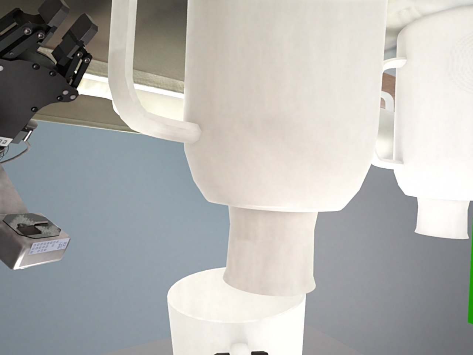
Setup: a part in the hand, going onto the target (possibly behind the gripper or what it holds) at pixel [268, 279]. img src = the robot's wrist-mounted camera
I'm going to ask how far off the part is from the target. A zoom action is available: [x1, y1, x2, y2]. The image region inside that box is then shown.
[120, 75, 400, 355]
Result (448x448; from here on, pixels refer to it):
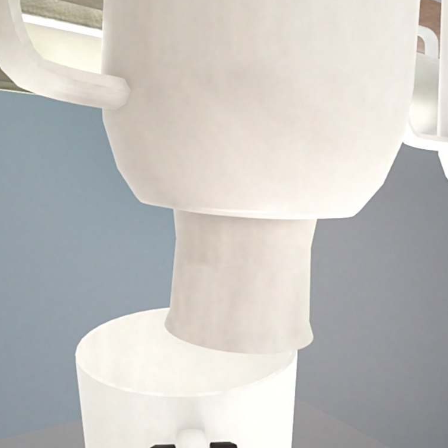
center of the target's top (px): (237, 327)
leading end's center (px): (186, 342)
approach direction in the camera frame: [0.06, -1.00, 0.01]
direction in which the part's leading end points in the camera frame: [-0.02, -1.00, -0.05]
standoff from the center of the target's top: 7.4 mm
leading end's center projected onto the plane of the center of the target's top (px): (187, 324)
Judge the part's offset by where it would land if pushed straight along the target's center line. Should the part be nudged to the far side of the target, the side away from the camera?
Yes
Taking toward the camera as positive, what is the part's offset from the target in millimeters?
2.1 mm
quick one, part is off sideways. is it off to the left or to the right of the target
to the left
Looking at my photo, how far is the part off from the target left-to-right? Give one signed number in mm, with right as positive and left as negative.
-21.1 mm
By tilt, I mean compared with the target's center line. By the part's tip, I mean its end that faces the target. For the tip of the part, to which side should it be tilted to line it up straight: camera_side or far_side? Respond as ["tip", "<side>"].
["tip", "far_side"]
